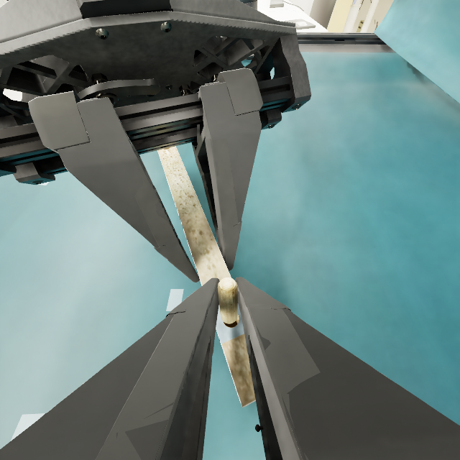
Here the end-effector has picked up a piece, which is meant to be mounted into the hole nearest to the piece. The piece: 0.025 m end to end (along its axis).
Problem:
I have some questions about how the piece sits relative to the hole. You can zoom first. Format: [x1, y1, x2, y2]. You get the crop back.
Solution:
[180, 250, 280, 350]
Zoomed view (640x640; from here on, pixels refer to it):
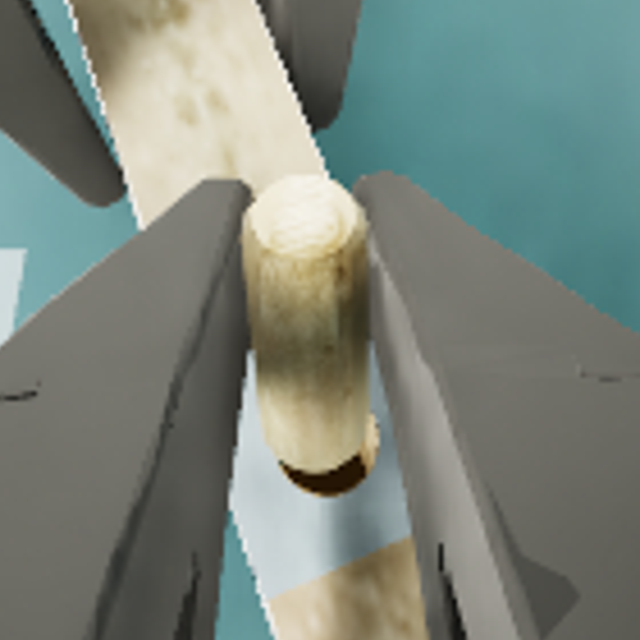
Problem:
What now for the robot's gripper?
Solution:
Tilt the piece's top 17° toward the bottom of the picture, pivoting on its leading end. Shift the piece 0.8 mm to the right. Then slide it straight in.
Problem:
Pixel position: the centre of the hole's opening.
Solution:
(326, 439)
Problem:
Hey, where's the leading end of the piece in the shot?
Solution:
(315, 429)
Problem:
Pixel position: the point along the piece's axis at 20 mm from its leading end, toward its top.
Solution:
(306, 263)
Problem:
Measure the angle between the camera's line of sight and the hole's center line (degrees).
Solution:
12°
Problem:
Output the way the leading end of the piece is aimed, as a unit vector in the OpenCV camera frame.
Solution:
[0.03, 0.79, 0.61]
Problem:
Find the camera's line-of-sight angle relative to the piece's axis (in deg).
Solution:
29°
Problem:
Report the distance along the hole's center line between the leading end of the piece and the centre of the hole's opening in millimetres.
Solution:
Unclear from nearly end-on: roughly 0 to 12 mm. A look from the side would settle it.
